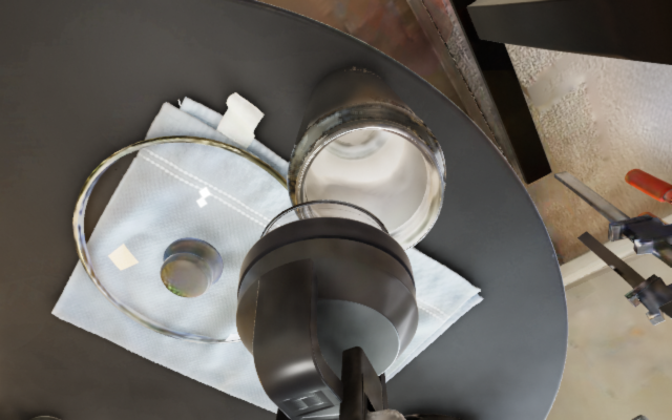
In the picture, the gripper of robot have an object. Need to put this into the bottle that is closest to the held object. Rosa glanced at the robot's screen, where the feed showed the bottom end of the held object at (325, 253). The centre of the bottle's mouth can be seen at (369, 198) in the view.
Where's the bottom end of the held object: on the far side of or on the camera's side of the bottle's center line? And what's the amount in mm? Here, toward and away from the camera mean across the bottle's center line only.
Far side, 25 mm

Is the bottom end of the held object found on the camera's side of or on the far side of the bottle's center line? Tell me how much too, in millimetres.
Far side, 25 mm

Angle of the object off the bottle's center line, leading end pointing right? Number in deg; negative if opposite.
-1

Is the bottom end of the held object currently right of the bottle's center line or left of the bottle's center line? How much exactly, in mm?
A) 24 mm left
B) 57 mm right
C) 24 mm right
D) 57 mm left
A

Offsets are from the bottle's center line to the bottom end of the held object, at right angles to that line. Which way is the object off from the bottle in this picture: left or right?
left

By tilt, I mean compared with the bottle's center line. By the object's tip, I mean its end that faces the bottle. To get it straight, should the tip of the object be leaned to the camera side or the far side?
Lean it 9° to the far side.

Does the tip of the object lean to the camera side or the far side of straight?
It leans to the camera side, by 9°.
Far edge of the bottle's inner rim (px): (372, 257)
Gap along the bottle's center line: 8 mm
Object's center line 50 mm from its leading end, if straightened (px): (323, 323)
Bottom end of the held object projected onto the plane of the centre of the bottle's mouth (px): (325, 245)
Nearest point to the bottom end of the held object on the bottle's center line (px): (371, 205)
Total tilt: 9°
